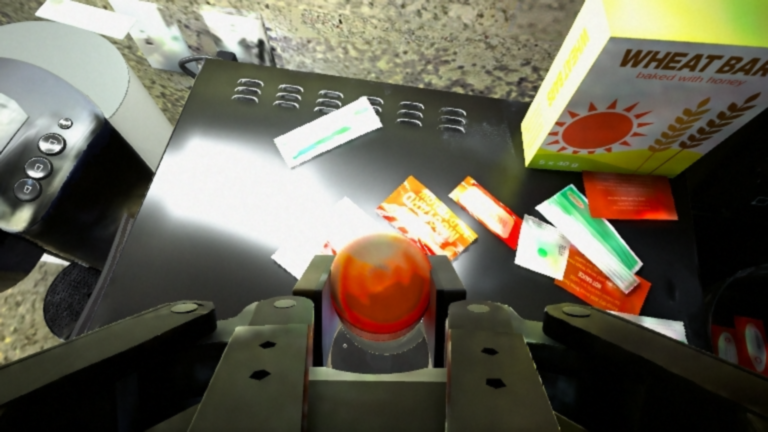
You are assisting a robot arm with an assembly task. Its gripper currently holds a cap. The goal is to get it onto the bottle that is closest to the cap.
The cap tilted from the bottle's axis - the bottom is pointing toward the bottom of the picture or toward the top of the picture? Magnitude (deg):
Up, 3 deg
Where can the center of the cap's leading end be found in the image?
[380, 291]
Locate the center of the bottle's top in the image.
[386, 302]
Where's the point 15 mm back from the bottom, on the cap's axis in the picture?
[381, 280]
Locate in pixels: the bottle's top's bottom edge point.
[386, 354]
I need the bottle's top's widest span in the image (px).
99 px
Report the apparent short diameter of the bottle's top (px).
97 px
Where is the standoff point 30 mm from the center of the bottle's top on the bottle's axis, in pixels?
[388, 277]
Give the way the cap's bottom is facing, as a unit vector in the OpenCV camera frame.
[-0.02, 0.36, 0.93]
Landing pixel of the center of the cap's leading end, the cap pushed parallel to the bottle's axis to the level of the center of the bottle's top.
[380, 302]
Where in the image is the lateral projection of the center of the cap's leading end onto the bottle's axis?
[387, 292]
